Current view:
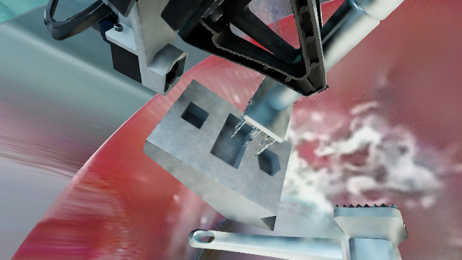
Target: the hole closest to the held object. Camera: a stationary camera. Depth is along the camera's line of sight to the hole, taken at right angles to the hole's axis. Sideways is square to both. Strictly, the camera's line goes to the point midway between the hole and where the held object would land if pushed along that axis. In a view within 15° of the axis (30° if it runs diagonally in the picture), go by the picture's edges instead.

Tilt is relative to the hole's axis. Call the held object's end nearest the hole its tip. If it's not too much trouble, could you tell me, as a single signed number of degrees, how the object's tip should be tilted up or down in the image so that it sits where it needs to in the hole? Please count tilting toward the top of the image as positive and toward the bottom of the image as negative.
+4°

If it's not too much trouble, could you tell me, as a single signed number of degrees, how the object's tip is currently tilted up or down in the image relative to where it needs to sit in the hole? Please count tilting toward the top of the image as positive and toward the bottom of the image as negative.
-4°

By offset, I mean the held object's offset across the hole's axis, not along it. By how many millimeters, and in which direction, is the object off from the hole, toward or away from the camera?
4 mm toward the camera

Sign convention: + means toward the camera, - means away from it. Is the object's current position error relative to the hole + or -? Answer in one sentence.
The error is +.

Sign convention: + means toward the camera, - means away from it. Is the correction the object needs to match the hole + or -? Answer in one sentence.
The correction is -.

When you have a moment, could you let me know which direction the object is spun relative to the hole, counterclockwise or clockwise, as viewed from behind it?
Clockwise

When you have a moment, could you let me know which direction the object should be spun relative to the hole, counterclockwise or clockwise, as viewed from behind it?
Counterclockwise

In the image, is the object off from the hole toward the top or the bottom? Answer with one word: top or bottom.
bottom

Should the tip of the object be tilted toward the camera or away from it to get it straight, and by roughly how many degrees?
Away from the camera, 3°
